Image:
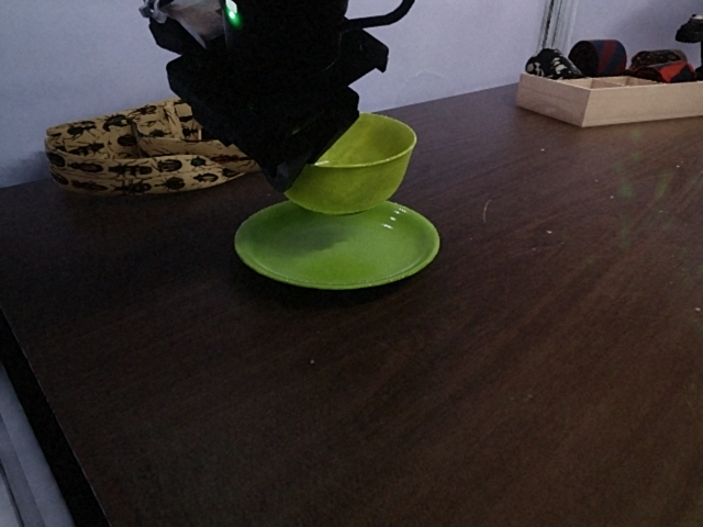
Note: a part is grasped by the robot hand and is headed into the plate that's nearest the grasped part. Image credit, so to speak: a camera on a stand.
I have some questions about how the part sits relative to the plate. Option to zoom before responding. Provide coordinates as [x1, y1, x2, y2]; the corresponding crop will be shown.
[160, 40, 480, 360]
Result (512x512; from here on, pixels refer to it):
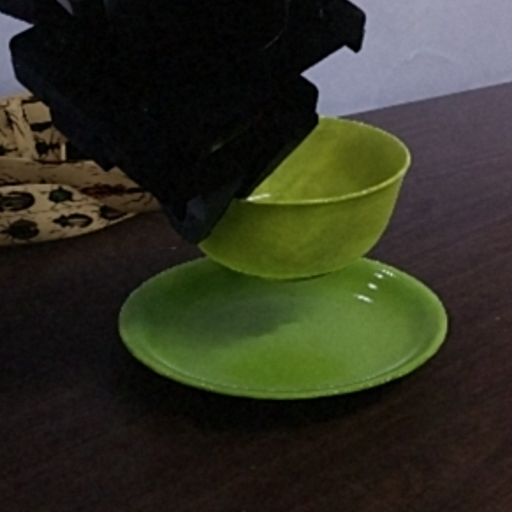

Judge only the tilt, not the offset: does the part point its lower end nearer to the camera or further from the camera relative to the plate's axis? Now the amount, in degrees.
Further, 5°

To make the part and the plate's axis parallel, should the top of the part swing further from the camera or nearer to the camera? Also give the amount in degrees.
Further, 5°

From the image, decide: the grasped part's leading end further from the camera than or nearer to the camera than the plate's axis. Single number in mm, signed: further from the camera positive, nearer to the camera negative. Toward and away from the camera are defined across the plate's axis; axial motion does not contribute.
+24

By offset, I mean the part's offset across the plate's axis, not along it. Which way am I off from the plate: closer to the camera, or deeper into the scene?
Deeper into the scene.

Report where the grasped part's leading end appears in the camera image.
(286, 254)

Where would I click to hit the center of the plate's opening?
(283, 308)

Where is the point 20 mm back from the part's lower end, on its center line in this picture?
(286, 216)

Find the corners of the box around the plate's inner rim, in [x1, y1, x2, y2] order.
[129, 251, 436, 390]

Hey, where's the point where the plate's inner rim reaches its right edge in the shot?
(435, 309)

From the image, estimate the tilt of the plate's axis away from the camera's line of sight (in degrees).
64°

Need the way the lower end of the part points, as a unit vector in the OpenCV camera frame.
[0.00, 0.82, 0.57]

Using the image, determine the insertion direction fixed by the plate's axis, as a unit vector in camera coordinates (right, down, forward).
[-0.01, 0.87, 0.50]

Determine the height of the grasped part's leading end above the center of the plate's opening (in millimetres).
18 mm

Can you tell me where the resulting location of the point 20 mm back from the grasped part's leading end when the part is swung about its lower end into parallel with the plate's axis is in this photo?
(286, 214)
